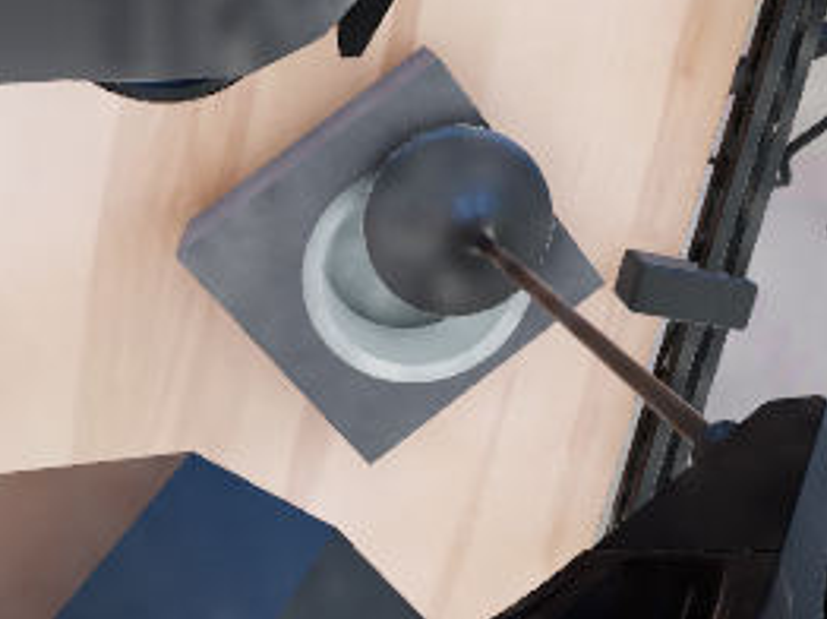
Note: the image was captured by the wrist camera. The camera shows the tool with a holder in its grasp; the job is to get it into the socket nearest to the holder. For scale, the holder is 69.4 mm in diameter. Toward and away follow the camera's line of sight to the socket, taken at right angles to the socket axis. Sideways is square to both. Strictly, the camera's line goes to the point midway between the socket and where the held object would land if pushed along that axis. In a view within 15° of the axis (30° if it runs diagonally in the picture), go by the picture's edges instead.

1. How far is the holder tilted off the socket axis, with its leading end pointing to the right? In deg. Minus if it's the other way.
-6
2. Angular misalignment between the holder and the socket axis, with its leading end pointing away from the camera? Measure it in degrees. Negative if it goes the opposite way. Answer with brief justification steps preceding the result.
Leading end at (458, 221)
50 mm back along its center line: (498, 255)
If it were straight, that would be at (485, 267)
The difference has a component of 4.1 px nearer to the camera
At about 3.01 px/mm, that's 4.1 / 3.01 = 1.4 mm
Its rear end leans asin(1.4 / 50) = 2° that way, so its leading end points further from the camera
So: 2
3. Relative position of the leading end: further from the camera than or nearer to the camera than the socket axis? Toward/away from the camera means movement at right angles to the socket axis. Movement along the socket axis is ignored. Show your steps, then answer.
Leading end at (458, 221), socket at (422, 274)
Gap along the axis ≈ 4.5 mm
Pushed straight in, it lands at (456, 217)
Its miss has a component of 36.9 px nearer to the camera
Scale that way ≈ 2.59 px/mm
Offset = 36.9 / 2.59 = 14.2 mm
So: Nearer
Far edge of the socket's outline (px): (460, 355)
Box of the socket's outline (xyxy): [322, 179, 516, 365]
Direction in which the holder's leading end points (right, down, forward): [-0.31, -0.16, 0.94]
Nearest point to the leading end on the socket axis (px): (423, 278)
